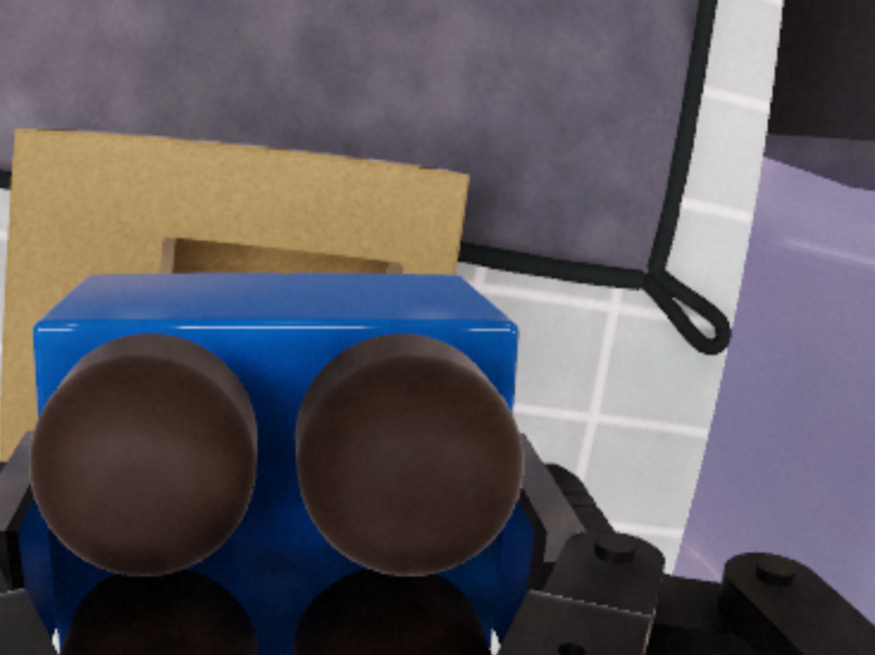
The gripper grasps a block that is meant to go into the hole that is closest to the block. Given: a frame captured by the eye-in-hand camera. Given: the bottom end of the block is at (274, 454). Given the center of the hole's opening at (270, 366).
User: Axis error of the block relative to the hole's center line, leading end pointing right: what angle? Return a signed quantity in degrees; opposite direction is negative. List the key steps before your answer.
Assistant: Leading end at (274, 454)
50 mm back along its center line: (276, 588)
If it were straight, that would be at (271, 583)
The difference has a component of 5.0 px right
At about 8.22 px/mm, that's 5.0 / 8.22 = 0.6 mm
Its back end leans asin(0.6 / 50) = 1° that way, so its leading end points left
Final answer: -1
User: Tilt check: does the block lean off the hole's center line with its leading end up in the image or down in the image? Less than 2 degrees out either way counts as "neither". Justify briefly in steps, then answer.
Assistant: Leading end at (274, 454)
50 mm back along its center line: (276, 588)
If it were straight, that would be at (271, 583)
The difference has a component of 5.1 px down in the image
At about 7.37 px/mm, that's 5.1 / 7.37 = 0.7 mm
Its back end leans asin(0.7 / 50) = 1° that way, so its leading end points up in the image
Final answer: neither
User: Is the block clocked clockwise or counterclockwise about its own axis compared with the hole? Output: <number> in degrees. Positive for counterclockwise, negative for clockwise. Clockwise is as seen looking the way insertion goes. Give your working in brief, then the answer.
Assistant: Across its leading end, its midline runs from (92, 454) to (455, 454)
Matched to the hole, that would run from (92, 435) to (452, 472)
So it's rolled about 6° counterclockwise
Final answer: 6
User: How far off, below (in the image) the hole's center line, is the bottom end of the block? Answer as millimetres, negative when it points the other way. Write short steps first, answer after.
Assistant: Leading end at (274, 454), hole at (270, 366)
Gap along the axis ≈ 102.3 mm
Pushed straight in, it lands at (276, 333)
Its miss has a component of 32.6 px up in the image
Scale that way ≈ 3.64 px/mm
Offset = 32.6 / 3.64 = 9.0 mm
Final answer: -9.0
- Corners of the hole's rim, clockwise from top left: (163, 236), (404, 263), (371, 489), (144, 465)
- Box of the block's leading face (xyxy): [83, 274, 464, 614]
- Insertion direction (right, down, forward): [0.01, -0.32, 0.95]
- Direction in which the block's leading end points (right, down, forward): [-0.01, -0.34, 0.94]
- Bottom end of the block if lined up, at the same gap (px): (264, 503)
